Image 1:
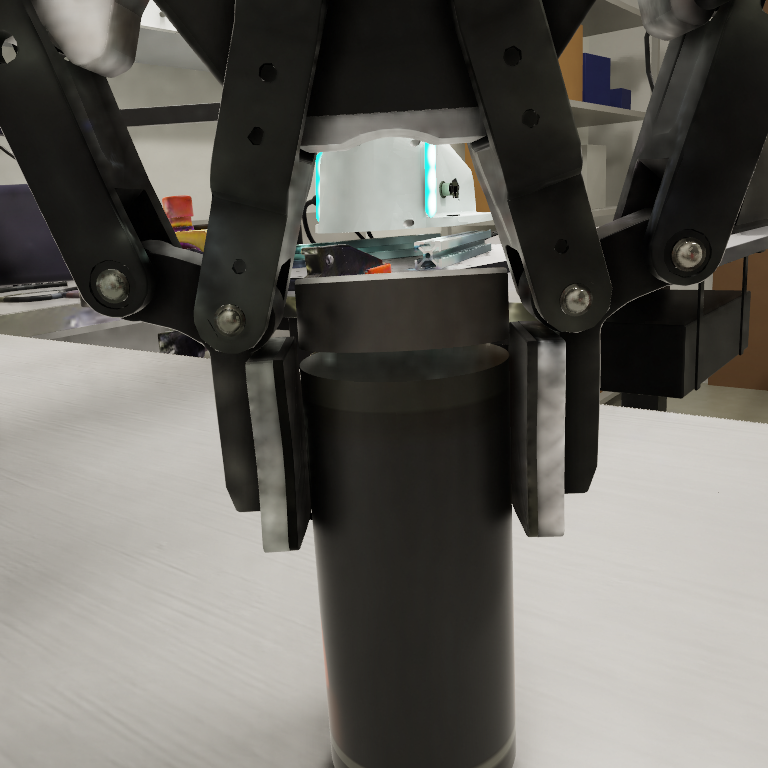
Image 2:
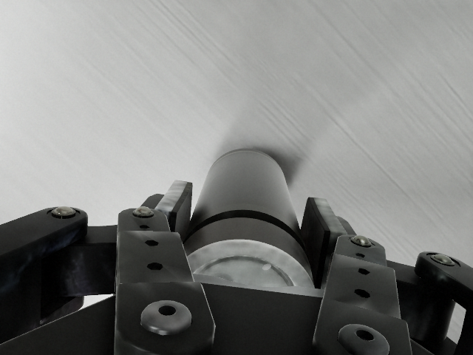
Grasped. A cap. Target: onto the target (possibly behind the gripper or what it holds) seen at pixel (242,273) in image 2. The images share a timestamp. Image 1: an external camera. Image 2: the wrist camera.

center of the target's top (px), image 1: [403, 357]
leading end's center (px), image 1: [403, 341]
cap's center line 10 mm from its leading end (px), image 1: [401, 289]
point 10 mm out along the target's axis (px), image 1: [401, 305]
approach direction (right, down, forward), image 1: [0.06, 0.97, 0.24]
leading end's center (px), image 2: [241, 279]
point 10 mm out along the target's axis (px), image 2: [242, 290]
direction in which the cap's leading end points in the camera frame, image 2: [0.04, -0.36, 0.93]
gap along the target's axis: 3 mm
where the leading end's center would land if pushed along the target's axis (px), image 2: [242, 274]
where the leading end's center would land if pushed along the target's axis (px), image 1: [404, 356]
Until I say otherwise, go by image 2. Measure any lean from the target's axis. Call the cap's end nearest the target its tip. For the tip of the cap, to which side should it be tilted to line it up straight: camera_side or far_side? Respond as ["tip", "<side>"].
["tip", "far_side"]
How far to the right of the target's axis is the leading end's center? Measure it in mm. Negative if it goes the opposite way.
0
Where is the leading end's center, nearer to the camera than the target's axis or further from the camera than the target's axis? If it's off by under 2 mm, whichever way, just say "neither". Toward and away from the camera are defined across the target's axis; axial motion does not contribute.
neither
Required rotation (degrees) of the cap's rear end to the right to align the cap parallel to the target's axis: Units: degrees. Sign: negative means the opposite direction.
1
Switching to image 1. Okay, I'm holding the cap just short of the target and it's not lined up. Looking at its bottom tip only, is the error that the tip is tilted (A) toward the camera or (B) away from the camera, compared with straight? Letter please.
A
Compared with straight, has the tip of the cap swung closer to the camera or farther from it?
closer
